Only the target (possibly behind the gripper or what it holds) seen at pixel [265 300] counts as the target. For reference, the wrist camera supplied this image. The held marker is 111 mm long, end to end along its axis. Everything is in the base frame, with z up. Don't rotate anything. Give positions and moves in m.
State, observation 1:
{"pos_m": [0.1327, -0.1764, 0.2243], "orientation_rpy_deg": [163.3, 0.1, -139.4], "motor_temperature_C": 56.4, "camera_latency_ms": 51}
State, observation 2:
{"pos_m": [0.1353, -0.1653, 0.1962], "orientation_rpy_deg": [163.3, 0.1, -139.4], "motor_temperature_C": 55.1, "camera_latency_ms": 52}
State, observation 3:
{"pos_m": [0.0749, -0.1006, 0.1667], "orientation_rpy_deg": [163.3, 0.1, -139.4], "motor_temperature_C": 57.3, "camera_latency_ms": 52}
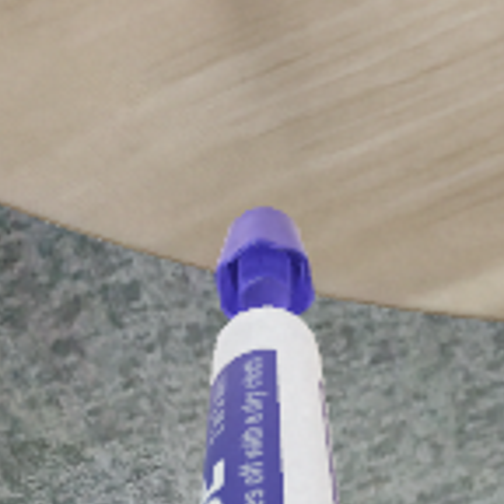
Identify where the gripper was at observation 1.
[0.1327, -0.1764, 0.2243]
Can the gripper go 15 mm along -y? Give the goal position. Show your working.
Now at [0.0749, -0.1006, 0.1667]
Move by [0.0000, -0.0150, 0.0000]
x: 0.0749 + 0.0000 = 0.0749
y: -0.1006 - 0.0150 = -0.1156
z: 0.1667 + 0.0000 = 0.1667
Answer: [0.0749, -0.1156, 0.1667]
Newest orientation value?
[163.3, 0.1, -139.4]
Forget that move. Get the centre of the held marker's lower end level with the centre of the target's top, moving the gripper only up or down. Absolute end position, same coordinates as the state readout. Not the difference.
[0.0749, -0.1006, 0.1419]
